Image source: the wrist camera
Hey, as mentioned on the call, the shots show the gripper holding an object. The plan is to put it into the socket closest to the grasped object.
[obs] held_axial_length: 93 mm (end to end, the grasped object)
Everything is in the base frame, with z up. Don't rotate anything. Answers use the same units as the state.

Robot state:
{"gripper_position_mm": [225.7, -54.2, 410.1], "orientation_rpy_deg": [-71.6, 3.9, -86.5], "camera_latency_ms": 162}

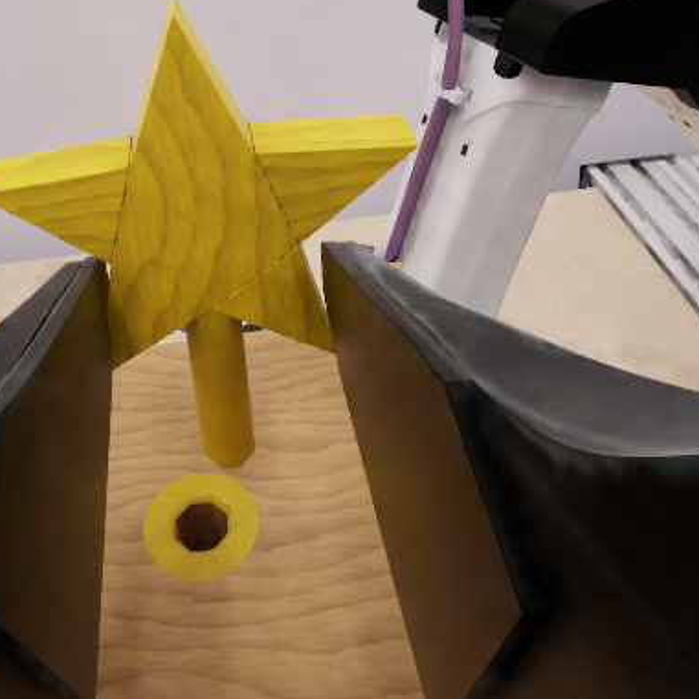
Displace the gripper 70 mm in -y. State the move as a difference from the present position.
[0.0, -70.0, 0.0]

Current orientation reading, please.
[-71.6, 3.9, -86.5]

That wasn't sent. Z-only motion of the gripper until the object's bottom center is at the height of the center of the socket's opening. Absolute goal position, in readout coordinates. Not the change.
[225.7, -54.2, 394.9]
